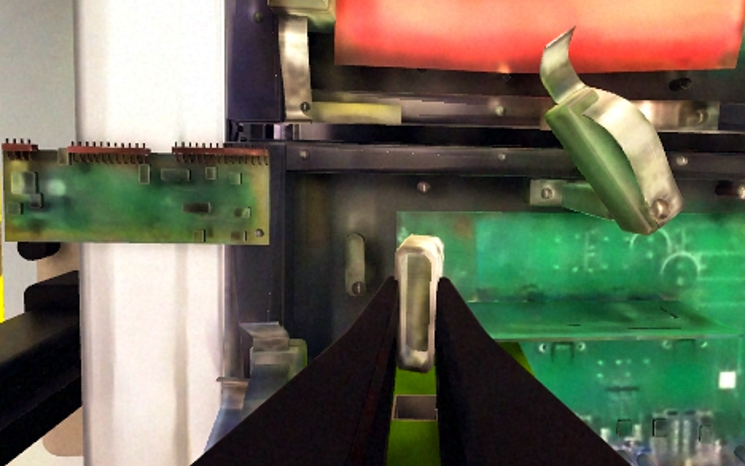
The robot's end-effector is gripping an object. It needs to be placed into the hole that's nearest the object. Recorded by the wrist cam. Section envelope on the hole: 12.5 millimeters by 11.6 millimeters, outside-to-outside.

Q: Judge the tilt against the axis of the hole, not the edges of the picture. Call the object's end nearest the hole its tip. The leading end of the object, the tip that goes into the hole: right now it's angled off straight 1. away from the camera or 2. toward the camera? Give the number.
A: 1

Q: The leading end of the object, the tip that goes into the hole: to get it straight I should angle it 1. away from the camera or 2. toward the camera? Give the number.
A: 2

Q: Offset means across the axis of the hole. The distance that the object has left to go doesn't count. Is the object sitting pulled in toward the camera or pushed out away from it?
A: Pulled in toward the camera, 4.2 mm.

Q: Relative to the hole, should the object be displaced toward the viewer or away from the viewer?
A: Away from the viewer

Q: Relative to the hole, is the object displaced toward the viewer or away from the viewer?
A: Toward the viewer

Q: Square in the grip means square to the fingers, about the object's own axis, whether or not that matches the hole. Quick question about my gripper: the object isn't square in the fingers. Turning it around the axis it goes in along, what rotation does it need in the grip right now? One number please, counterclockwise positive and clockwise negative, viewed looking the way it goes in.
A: 12.6°

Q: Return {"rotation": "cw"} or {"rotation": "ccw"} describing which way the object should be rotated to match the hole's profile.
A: {"rotation": "ccw"}
